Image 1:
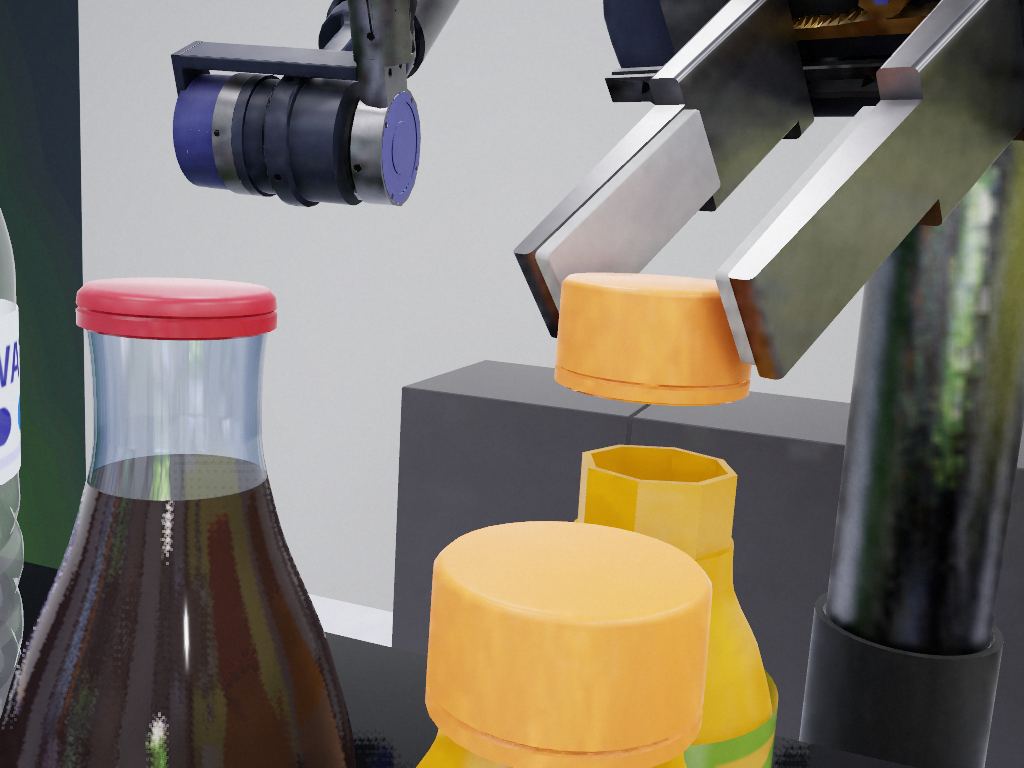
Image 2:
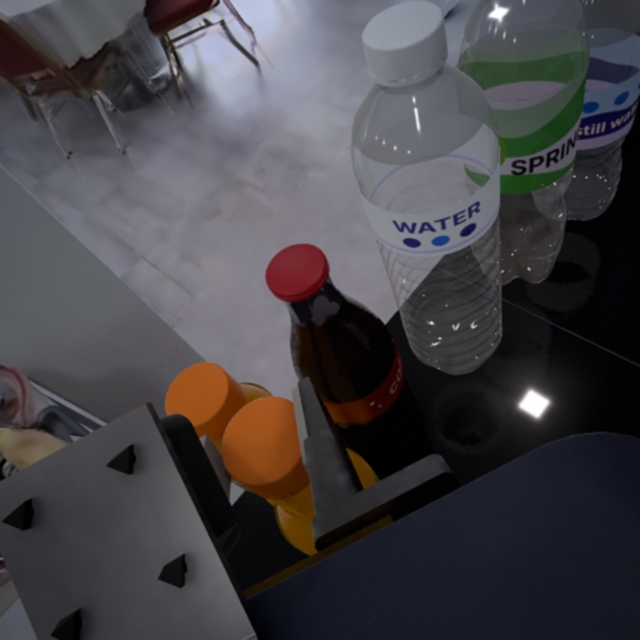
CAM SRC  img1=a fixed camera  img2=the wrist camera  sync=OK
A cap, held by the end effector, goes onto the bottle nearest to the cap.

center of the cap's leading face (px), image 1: (650,386)
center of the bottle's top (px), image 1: (657,463)
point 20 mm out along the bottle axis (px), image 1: (667,348)
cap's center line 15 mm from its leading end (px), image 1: (657,297)
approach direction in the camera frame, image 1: [-0.06, 0.98, 0.18]
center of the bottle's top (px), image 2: (295,473)
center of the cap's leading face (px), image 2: (281,454)
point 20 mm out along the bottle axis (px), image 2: (276,457)
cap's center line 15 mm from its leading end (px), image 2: (266,441)
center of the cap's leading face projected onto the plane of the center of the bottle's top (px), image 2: (294,465)
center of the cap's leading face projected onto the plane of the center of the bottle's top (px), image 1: (643,465)
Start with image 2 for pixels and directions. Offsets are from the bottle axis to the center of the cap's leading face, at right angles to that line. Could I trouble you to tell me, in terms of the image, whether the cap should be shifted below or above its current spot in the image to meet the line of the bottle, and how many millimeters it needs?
Below, 3.1 mm
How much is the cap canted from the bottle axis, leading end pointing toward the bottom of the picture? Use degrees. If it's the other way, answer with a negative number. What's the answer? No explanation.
+0.2
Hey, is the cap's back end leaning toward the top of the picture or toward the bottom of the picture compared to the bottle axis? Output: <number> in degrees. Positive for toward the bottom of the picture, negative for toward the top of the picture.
-0.2
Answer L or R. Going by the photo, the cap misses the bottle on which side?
L
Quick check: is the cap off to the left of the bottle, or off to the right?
It's off to the left.
